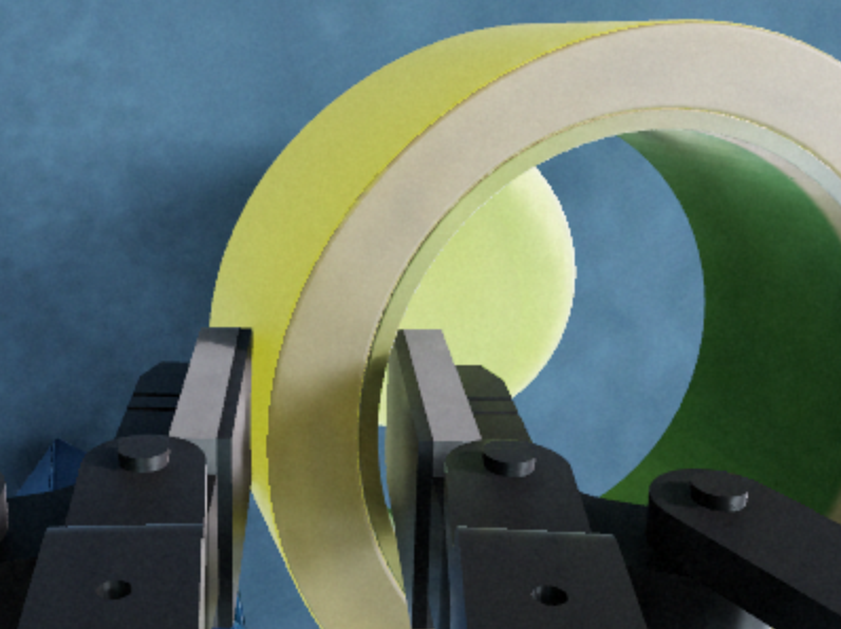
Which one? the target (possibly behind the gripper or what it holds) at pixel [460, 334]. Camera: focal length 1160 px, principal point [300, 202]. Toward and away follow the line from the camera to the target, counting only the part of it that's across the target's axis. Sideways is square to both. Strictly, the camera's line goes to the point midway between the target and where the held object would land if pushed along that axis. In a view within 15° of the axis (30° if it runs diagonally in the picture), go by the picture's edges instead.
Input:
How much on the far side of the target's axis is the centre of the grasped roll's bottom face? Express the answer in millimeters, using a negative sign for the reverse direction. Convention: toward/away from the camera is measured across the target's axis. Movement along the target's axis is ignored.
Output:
-2

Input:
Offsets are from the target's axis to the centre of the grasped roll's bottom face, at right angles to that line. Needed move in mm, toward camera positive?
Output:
-2 mm

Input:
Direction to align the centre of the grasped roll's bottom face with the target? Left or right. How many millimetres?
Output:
left, 8 mm

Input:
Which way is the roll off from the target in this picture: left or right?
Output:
right

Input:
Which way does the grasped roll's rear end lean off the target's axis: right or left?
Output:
right

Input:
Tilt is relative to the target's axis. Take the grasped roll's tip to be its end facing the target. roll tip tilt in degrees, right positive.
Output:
-8

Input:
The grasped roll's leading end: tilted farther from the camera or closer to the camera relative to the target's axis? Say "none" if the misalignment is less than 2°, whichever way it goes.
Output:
farther

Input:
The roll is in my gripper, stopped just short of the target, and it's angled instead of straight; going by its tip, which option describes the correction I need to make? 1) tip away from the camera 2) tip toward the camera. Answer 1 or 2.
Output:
2

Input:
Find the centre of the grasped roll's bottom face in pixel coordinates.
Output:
[507, 322]

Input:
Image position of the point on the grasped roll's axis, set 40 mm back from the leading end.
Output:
[619, 390]

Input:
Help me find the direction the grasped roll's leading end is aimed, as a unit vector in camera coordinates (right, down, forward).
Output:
[-0.22, -0.14, 0.97]

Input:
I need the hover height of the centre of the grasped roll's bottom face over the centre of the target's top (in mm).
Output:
10 mm

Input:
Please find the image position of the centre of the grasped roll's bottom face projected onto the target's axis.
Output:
[476, 357]

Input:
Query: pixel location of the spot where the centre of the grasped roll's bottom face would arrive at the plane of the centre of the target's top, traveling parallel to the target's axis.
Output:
[490, 301]

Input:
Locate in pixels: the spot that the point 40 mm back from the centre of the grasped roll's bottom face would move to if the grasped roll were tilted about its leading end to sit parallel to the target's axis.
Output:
[602, 437]
